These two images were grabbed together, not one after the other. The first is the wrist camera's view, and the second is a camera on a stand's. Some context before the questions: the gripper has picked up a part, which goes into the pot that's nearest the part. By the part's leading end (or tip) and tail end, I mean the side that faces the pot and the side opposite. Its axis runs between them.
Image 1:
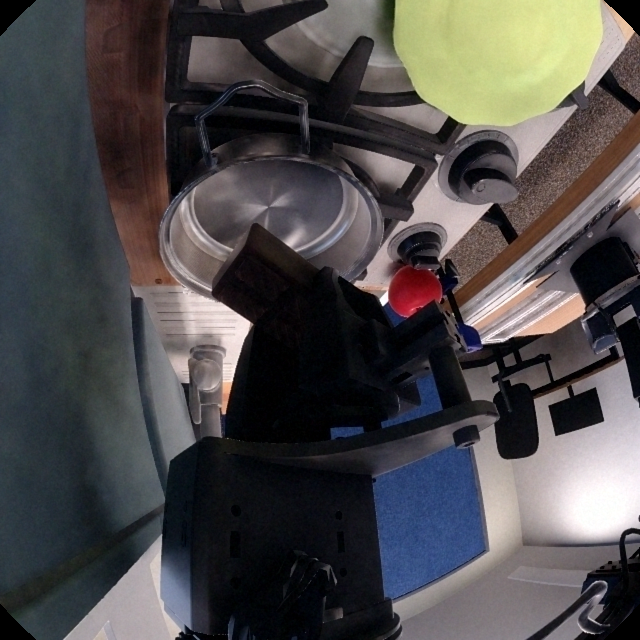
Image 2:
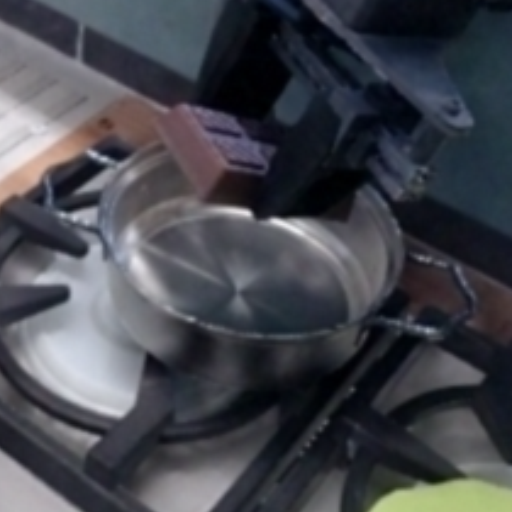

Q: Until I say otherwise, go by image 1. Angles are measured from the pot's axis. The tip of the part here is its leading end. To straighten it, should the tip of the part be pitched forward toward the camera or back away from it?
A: The tip should be pitched forward toward the camera.
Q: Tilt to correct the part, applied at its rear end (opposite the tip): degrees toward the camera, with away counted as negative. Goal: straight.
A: -24.4°
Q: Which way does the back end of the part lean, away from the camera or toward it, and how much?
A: Toward the camera, 24.4 degrees.
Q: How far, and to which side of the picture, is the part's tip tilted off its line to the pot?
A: 15.1° to the right
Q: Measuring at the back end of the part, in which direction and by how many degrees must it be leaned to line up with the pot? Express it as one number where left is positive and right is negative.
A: -15.1°
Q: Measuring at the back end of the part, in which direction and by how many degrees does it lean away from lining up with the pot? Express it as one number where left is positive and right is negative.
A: +15.1°
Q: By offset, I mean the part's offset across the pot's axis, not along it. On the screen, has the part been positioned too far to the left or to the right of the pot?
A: It has been positioned too far to the right.
